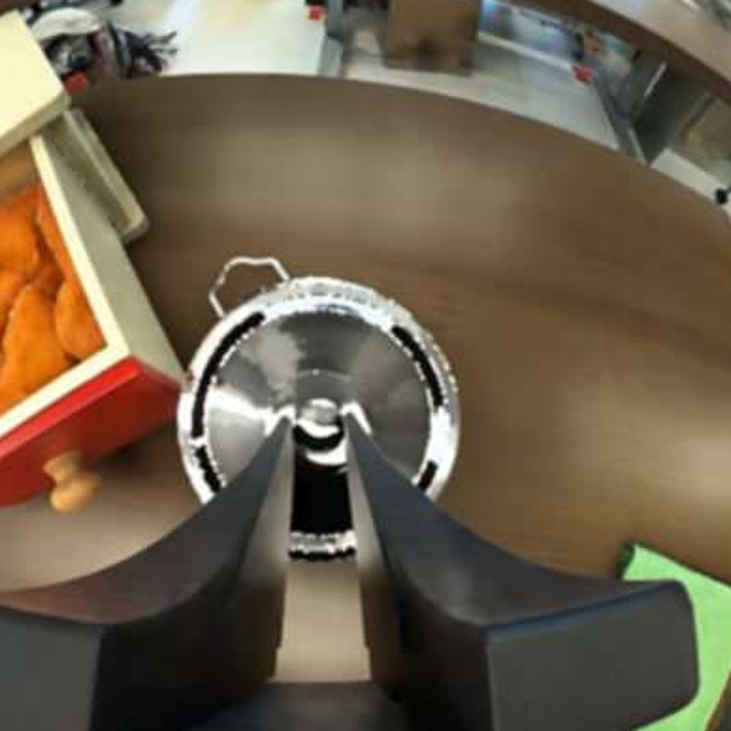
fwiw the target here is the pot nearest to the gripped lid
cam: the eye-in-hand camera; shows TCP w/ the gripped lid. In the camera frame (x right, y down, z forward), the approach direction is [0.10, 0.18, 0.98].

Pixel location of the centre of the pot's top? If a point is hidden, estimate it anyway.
[311, 388]
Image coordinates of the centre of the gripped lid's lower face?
[318, 424]
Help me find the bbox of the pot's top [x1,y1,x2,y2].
[190, 277, 431, 514]
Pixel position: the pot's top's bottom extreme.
[313, 515]
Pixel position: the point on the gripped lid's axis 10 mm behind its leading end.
[318, 427]
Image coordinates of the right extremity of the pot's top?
[433, 387]
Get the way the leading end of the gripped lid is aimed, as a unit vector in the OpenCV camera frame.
[0.13, -0.05, 0.99]
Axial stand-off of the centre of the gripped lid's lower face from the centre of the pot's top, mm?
Unclear from nearly end-on: probably 10 to 29 mm. A look from the side would help.
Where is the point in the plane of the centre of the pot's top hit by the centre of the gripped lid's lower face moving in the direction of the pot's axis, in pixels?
[317, 433]
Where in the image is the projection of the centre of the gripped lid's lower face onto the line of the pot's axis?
[311, 373]
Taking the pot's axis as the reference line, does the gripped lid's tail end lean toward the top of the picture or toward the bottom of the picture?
down
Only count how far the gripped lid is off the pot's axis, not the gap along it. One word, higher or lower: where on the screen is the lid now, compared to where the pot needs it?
lower
